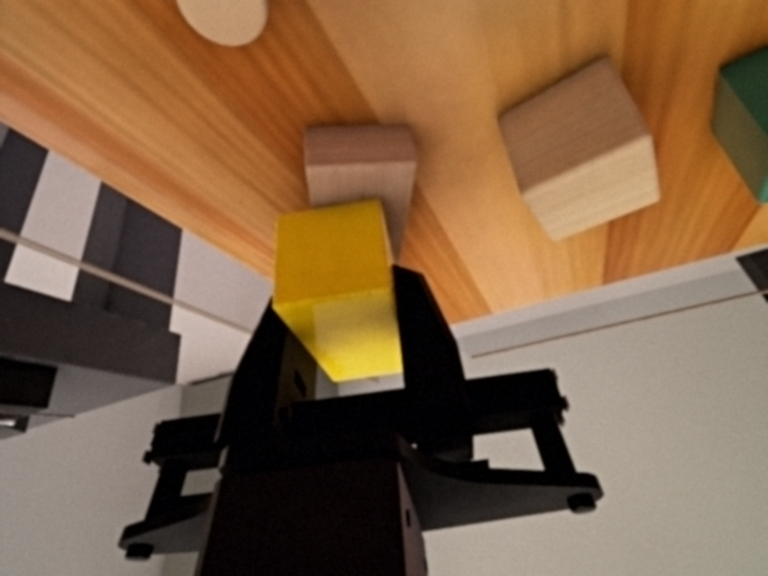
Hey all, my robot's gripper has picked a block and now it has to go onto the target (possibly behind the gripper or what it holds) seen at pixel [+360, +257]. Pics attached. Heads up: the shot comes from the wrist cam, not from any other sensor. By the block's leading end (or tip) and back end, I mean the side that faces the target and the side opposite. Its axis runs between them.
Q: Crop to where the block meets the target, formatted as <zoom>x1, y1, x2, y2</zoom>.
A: <zoom>110, 40, 470, 400</zoom>
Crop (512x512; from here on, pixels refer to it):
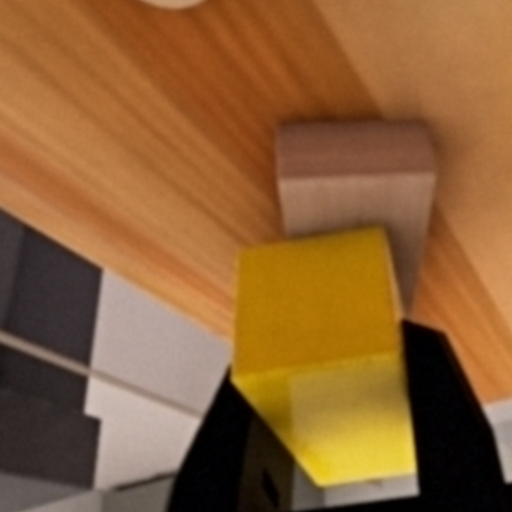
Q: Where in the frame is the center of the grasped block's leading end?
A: (342, 319)
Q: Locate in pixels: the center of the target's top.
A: (356, 309)
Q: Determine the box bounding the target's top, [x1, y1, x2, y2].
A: [275, 174, 440, 387]
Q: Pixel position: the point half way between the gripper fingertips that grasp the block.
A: (345, 367)
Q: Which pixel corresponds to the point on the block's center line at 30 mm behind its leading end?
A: (349, 435)
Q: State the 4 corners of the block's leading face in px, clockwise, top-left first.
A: (235, 247), (383, 221), (416, 370), (314, 385)
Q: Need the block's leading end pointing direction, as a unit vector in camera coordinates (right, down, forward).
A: [-0.10, -0.86, 0.51]
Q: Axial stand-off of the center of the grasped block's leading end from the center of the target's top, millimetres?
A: 2.9 mm
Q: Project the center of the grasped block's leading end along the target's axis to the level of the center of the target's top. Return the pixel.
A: (341, 309)
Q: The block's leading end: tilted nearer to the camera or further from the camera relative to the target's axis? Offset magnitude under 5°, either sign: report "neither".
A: neither
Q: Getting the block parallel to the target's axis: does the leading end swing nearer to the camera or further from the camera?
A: Nearer
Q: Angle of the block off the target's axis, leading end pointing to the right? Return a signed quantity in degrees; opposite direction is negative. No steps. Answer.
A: 1
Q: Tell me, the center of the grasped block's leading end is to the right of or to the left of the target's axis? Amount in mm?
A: Left, 3.8 mm
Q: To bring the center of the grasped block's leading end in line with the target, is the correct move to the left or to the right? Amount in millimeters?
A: Right, 3.8 mm
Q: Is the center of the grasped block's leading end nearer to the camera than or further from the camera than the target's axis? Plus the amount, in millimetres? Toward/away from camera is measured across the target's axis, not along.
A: Nearer, 0.5 mm
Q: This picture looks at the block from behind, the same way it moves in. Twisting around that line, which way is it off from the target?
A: Counterclockwise.
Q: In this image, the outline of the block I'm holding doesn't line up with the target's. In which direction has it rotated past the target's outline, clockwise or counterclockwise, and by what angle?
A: Counterclockwise, 11°.
